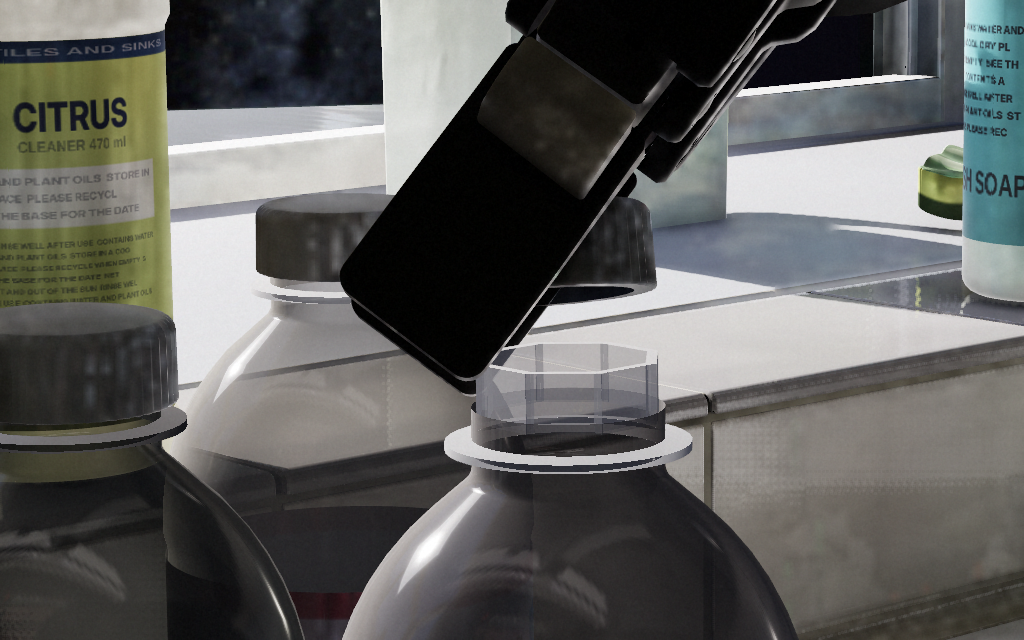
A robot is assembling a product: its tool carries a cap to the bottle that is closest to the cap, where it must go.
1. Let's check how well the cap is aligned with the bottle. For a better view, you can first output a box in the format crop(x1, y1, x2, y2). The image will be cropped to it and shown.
crop(310, 140, 690, 520)
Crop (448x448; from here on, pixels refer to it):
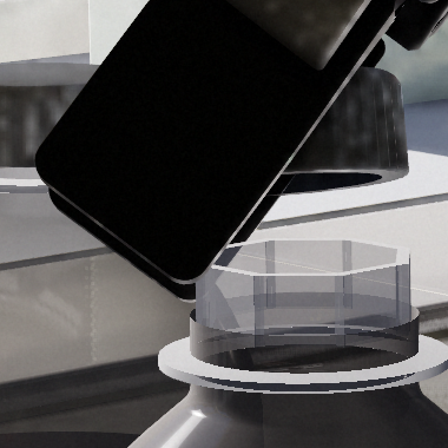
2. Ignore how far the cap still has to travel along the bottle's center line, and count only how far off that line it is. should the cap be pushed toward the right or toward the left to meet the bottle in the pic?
toward the right
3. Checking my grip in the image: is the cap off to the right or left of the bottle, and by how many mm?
Left, 3.3 mm
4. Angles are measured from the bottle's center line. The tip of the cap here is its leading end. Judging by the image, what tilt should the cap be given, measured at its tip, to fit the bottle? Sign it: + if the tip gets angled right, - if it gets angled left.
-4°
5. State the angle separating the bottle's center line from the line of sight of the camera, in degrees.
80
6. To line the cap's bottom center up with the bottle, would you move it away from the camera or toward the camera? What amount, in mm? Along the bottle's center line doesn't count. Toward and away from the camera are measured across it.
3.9 mm toward
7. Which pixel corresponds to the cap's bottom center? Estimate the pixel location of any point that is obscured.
(273, 185)
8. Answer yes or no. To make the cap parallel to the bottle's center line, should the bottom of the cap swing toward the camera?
no
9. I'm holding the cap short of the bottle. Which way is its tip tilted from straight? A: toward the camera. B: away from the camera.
A
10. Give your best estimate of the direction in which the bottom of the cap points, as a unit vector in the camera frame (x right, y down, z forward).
[0.07, 0.99, -0.08]
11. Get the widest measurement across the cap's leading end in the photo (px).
273
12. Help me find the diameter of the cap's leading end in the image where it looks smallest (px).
25
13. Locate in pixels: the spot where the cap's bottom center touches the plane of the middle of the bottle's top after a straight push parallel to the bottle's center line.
(273, 249)
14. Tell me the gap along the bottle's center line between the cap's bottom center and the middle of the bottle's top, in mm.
7.1
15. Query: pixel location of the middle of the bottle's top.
(303, 255)
